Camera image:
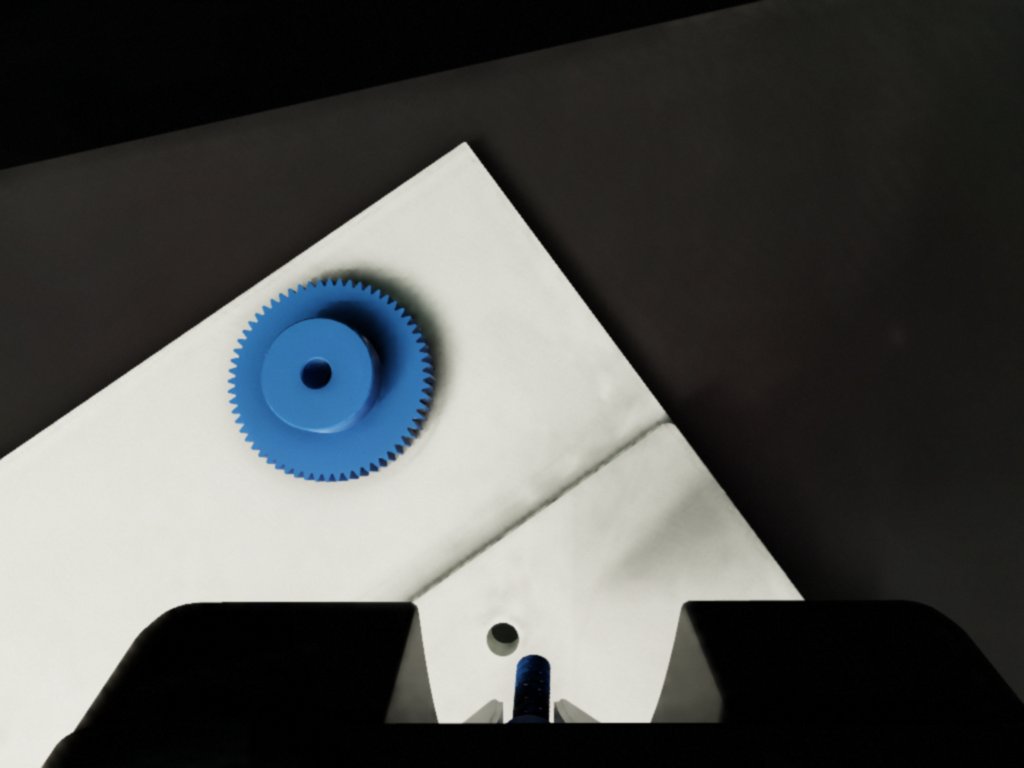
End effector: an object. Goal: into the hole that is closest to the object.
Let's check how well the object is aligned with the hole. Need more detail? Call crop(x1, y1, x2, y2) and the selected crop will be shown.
crop(450, 590, 620, 760)
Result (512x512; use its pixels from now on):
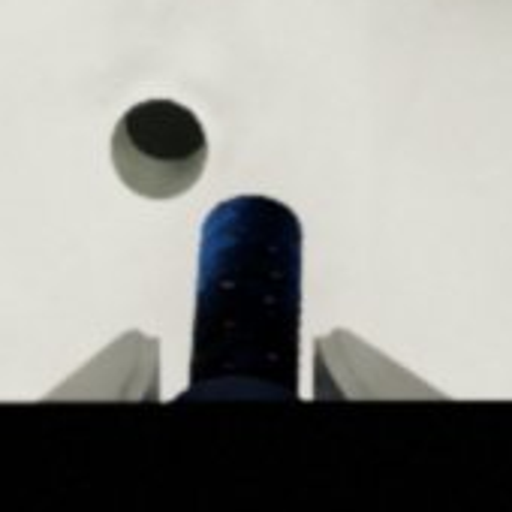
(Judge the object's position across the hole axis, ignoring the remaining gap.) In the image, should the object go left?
Yes
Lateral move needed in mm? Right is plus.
-9 mm
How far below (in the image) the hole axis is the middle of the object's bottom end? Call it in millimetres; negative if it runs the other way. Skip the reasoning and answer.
0
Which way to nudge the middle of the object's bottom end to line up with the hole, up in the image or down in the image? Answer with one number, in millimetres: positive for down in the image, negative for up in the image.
0
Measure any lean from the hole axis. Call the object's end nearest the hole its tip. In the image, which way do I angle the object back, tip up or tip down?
Tip down
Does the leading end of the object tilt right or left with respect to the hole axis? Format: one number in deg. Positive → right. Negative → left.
1
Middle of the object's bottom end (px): [251, 230]
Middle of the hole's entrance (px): [159, 148]
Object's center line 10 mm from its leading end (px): [246, 328]
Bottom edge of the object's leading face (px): [253, 271]
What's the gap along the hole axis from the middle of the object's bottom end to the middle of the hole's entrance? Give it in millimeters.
Hard to tell when looking along the axis: about 17 to 39 mm. A side view would help.
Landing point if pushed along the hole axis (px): [257, 151]
